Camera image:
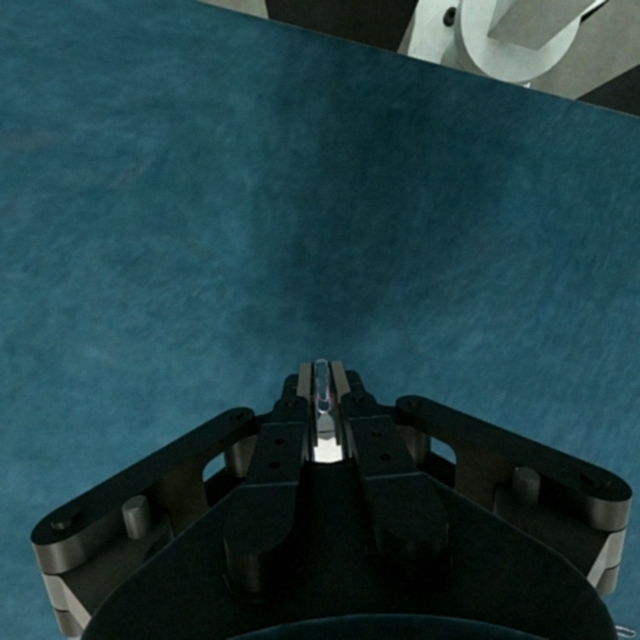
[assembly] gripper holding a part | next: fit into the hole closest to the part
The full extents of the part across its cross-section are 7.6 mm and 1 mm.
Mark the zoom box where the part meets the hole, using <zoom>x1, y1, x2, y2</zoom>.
<zoom>250, 340, 370, 460</zoom>
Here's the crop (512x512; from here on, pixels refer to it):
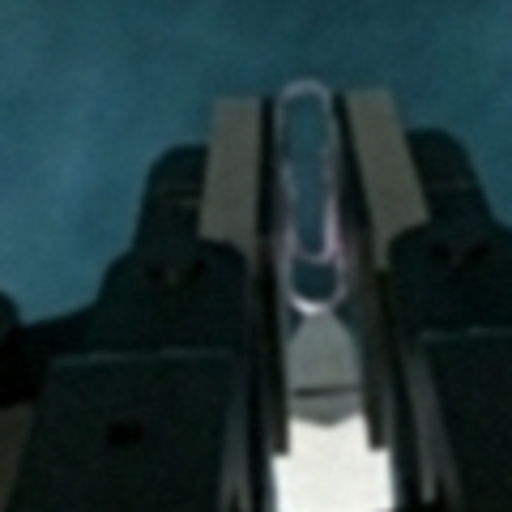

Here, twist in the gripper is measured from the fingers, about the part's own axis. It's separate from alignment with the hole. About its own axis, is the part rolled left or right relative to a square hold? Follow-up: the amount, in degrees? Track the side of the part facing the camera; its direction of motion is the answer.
Hard to tell from this view: probably between 26° left and 3° right. A closer look or another angle would help.

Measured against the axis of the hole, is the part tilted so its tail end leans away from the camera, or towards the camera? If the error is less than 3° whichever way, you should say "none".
none

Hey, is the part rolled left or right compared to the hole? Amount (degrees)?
Unclear from this view: somewhere between 36° left and 7° left. A closer look or another angle would help.

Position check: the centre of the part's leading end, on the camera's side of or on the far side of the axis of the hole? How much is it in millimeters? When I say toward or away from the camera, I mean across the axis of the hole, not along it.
6.7 mm to the camera's side

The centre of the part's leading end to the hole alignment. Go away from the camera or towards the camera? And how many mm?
6.7 mm away

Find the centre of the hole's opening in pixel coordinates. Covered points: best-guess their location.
[325, 391]

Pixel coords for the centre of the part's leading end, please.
[316, 312]

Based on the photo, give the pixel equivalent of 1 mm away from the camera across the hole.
4.5

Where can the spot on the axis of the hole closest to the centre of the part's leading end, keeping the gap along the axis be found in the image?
[316, 283]

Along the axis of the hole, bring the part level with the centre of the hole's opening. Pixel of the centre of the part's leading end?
[325, 423]

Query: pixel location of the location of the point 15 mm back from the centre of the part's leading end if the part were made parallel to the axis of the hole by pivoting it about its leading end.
[306, 194]
